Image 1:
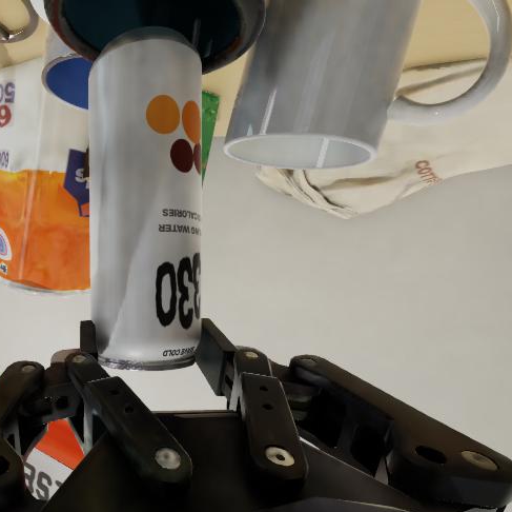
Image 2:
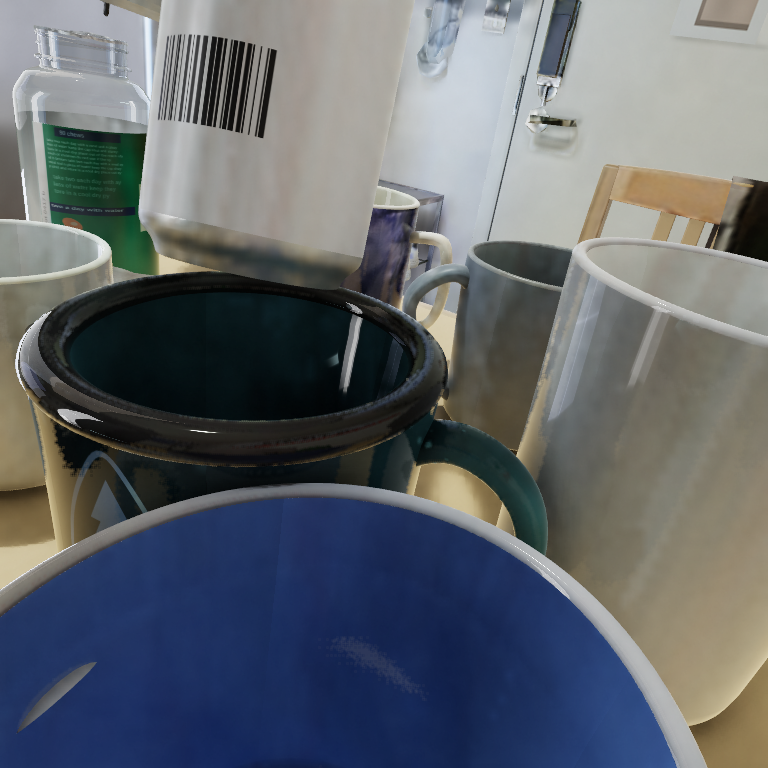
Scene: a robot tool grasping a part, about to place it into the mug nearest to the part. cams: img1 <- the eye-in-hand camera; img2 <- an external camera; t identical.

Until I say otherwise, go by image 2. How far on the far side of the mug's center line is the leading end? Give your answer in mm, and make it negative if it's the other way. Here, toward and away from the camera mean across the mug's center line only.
3.8
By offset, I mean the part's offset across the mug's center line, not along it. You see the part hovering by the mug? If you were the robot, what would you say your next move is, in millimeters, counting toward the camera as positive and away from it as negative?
+3.8 mm
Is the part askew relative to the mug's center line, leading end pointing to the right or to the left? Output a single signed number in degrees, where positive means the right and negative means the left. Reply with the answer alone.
-6.5
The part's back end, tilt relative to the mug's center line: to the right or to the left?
right
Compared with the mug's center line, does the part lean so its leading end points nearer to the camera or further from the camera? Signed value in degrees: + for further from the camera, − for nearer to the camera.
-13.9
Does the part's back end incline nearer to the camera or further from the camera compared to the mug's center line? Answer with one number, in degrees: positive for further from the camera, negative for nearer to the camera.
13.9
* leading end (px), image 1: (143,61)
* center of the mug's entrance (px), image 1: (147,31)
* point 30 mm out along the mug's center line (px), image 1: (136,98)
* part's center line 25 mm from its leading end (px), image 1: (144,113)
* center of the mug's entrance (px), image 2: (250,330)
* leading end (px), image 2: (250,270)
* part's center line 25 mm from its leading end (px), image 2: (267,167)
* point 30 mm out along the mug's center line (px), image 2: (256,212)
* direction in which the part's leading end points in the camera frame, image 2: [-0.21, 0.95, 0.21]
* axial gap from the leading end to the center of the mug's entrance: 14.7 mm
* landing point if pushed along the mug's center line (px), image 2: (247,324)
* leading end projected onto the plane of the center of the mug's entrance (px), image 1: (149,27)
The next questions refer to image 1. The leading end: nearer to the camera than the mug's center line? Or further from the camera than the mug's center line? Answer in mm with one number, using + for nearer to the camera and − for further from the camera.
3.8
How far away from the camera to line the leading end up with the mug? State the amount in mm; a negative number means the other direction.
3.8
